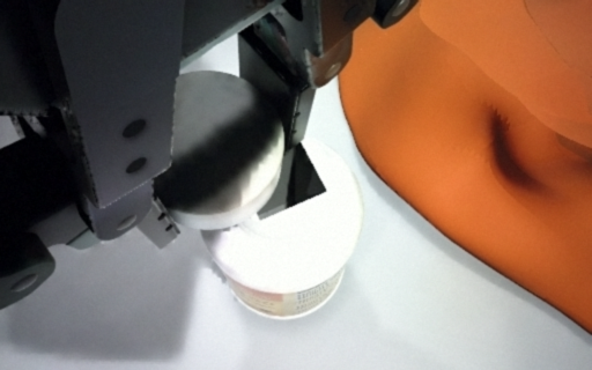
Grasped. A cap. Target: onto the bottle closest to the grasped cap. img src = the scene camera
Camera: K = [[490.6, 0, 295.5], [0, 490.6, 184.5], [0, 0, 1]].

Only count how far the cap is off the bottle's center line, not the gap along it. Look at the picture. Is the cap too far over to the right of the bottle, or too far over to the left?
left
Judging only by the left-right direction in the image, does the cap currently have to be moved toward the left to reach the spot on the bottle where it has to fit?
No
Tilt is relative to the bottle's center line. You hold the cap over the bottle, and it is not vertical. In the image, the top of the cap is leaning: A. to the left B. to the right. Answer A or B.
B
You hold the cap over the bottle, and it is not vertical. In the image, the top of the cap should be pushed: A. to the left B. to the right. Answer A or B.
A
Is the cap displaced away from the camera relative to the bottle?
Yes
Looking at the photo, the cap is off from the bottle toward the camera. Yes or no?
No
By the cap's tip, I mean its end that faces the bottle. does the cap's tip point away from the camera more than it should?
yes
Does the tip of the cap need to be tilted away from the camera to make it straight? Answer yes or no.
no
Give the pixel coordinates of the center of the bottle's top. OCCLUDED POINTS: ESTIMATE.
(279, 175)
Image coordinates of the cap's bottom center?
(210, 160)
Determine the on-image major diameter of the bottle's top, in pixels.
106 px
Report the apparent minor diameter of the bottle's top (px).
96 px
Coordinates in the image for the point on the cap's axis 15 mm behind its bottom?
(206, 138)
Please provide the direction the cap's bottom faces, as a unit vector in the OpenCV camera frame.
[-0.09, 0.32, 0.94]
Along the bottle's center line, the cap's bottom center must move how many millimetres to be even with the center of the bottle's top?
7.0 mm
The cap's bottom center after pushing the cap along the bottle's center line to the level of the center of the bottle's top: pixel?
(214, 171)
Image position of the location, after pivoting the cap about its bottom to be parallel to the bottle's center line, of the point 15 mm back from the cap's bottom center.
(201, 134)
